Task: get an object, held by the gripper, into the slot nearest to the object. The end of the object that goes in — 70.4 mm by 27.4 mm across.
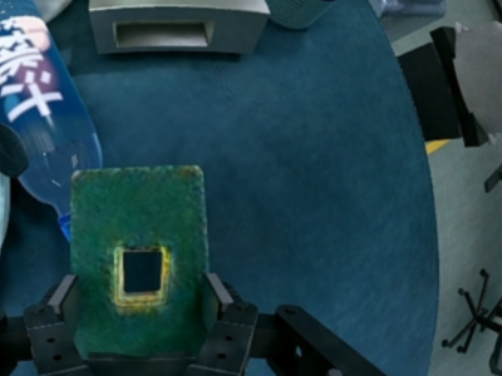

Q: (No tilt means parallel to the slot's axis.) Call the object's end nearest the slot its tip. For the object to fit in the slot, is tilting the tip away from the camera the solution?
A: Yes
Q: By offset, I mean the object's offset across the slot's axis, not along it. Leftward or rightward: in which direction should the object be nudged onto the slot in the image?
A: Rightward
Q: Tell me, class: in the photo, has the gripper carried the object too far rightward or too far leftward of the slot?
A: It has carried it too far leftward.
